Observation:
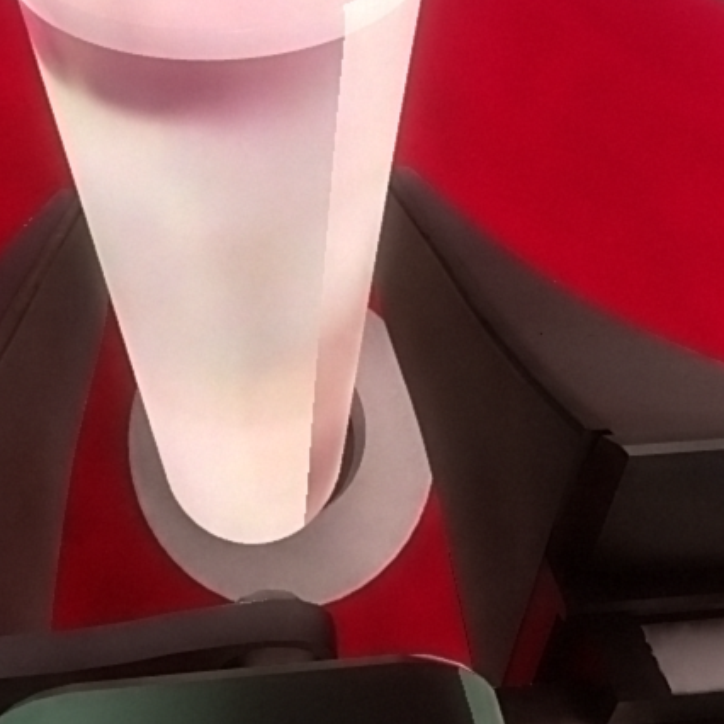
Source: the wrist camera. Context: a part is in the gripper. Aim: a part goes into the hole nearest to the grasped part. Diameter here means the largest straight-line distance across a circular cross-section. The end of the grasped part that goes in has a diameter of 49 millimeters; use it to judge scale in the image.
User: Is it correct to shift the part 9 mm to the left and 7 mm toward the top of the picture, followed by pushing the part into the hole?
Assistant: Not yet. That move goes the wrong way. Tilt the part's top 14° toward the bottom of the picture, pivoting on its bottom. Shift the part 9 mm to the right and 7 mm toward the top of the picture. Then guide it straight in.

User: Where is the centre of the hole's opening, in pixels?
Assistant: (282, 423)

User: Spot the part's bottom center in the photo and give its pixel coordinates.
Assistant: (252, 446)

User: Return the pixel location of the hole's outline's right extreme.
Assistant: (366, 424)

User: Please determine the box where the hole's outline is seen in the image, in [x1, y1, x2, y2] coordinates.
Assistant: [199, 339, 365, 520]

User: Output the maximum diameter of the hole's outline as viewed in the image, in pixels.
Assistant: 181 px

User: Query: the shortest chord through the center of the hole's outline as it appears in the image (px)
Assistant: 166 px

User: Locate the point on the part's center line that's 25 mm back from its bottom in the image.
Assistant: (250, 406)

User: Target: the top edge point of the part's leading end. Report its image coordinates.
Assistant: (254, 363)

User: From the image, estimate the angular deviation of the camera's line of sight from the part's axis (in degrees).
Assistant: 21°

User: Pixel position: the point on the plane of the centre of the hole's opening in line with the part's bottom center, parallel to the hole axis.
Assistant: (252, 451)

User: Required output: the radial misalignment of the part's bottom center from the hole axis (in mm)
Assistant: 11 mm
